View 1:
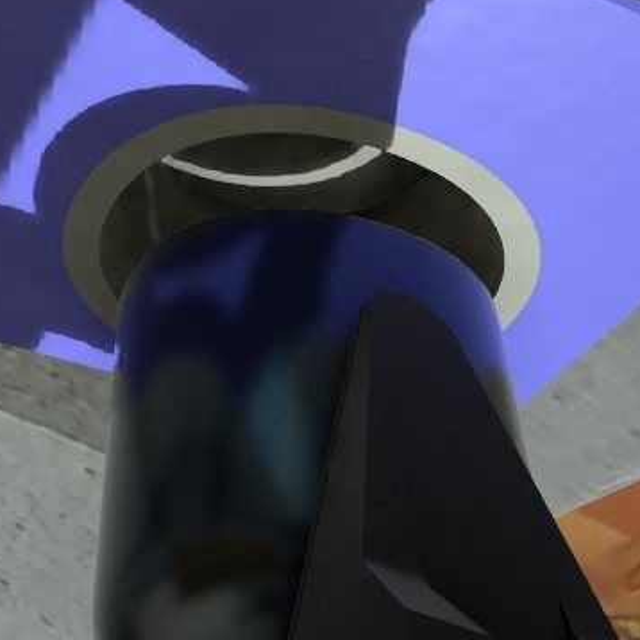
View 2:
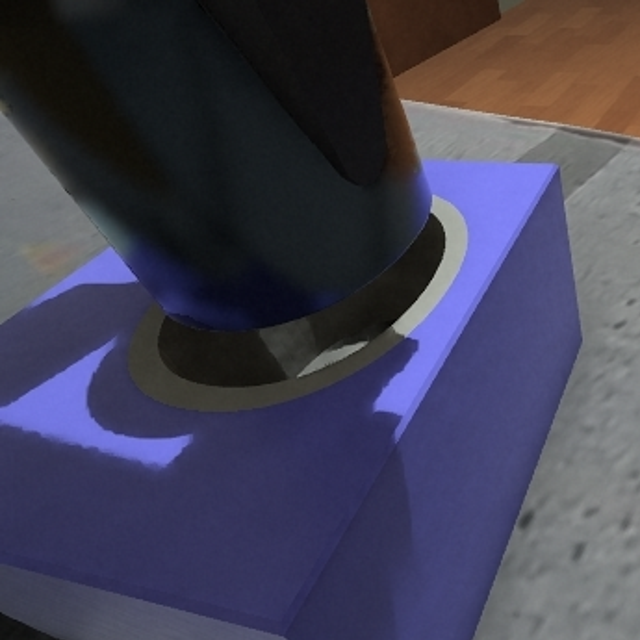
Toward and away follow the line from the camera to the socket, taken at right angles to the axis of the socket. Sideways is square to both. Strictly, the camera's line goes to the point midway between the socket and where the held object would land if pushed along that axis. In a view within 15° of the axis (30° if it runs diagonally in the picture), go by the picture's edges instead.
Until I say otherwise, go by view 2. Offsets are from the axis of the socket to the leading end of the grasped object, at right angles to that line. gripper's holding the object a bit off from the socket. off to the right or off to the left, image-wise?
to the right
